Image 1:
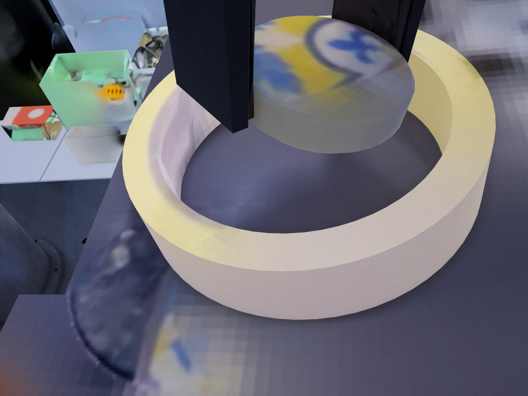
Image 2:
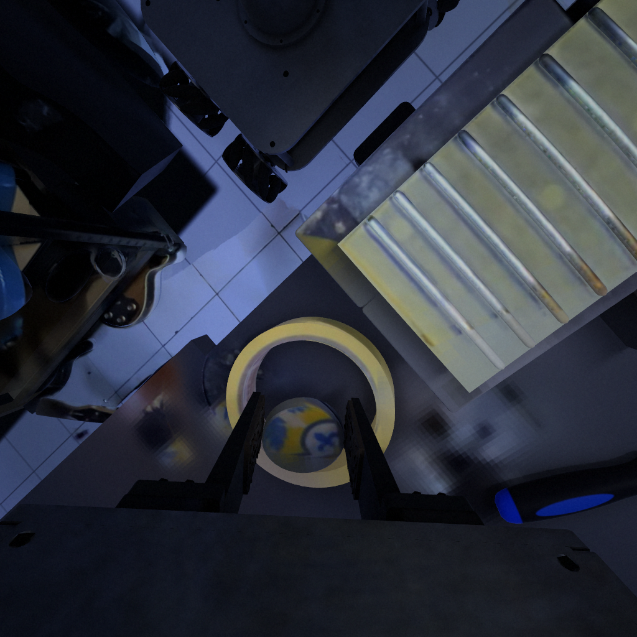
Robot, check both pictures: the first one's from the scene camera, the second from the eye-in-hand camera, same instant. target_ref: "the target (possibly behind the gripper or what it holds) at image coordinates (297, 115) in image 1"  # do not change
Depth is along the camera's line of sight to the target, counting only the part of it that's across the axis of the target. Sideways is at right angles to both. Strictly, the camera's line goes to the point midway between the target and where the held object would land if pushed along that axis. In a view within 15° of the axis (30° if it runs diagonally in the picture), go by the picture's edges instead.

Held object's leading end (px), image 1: (317, 98)
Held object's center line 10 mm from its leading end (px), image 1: (325, 65)
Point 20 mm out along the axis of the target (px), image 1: (287, 53)
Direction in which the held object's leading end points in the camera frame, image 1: [-0.12, 0.65, 0.75]
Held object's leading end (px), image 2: (303, 428)
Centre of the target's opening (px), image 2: (305, 408)
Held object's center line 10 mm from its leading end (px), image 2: (303, 441)
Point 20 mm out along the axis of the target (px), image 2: (296, 424)
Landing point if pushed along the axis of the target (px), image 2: (307, 421)
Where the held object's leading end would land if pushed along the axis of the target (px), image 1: (320, 124)
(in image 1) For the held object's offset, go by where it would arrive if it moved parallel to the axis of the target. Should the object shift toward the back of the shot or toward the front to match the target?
Toward the back
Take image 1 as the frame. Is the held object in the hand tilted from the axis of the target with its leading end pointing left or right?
Left
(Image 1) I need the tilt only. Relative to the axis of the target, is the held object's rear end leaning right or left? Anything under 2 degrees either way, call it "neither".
Right
